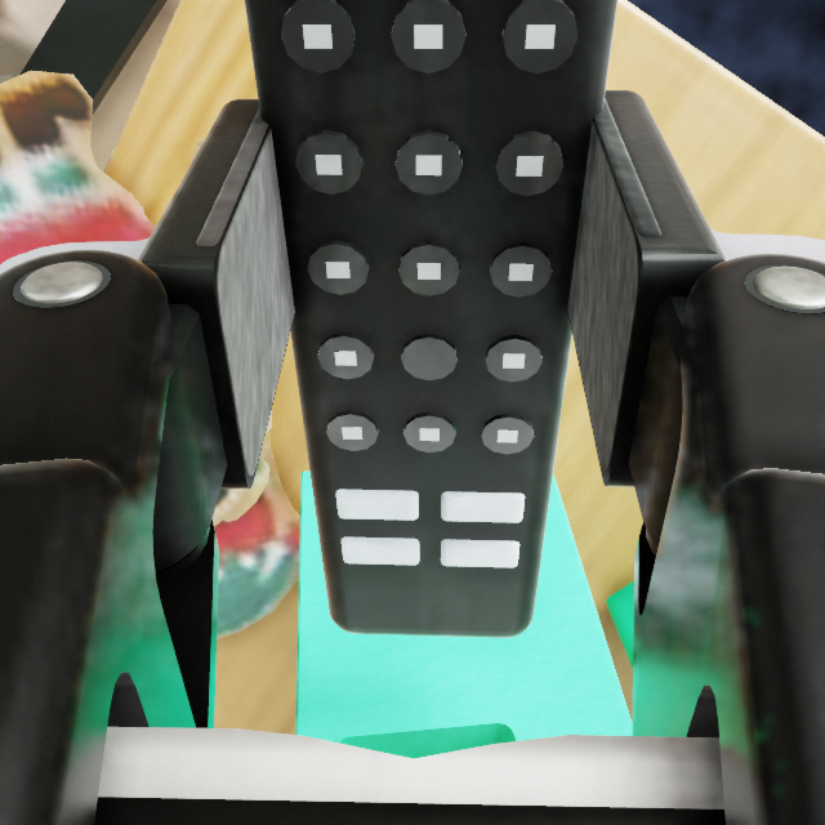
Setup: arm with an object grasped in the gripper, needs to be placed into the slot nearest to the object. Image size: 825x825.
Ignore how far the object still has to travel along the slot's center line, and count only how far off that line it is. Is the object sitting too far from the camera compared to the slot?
Yes
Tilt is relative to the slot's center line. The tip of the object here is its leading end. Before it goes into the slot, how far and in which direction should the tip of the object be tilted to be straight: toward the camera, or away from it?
6° toward the camera
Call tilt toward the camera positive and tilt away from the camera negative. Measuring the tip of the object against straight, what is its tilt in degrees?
-6°
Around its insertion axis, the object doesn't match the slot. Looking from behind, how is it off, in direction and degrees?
Clockwise by 7°
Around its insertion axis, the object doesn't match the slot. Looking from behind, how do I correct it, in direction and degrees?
Counter-clockwise by 7°
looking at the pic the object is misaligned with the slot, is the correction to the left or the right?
to the left
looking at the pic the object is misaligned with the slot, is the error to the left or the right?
to the right
